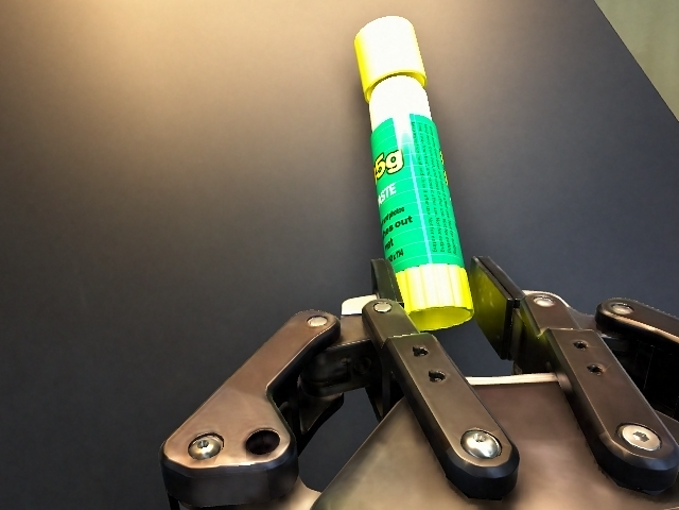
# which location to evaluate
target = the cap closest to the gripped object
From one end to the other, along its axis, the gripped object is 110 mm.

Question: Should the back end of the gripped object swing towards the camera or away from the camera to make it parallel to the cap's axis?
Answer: Away
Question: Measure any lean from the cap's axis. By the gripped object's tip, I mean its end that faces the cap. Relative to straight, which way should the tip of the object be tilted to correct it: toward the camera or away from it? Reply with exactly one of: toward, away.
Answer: toward
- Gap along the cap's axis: 3.7 mm
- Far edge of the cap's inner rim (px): [399, 105]
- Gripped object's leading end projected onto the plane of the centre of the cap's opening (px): [395, 88]
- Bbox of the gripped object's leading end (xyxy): [370, 75, 422, 114]
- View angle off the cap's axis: 58°
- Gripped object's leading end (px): [396, 95]
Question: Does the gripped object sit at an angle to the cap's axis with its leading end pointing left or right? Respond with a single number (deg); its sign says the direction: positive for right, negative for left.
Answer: 3
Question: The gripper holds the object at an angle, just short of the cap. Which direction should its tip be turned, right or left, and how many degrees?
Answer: Left, 3 degrees
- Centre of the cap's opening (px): [395, 90]
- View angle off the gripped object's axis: 47°
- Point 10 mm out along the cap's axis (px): [399, 108]
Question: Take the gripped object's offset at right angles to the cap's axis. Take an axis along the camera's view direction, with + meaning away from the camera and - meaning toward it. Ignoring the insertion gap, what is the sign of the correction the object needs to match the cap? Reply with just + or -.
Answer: +
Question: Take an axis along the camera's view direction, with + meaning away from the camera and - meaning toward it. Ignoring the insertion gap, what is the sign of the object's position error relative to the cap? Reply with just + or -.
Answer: -
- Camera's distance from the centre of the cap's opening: 23.3 cm
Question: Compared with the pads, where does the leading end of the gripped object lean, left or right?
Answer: Left
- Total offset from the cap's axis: 1.5 mm
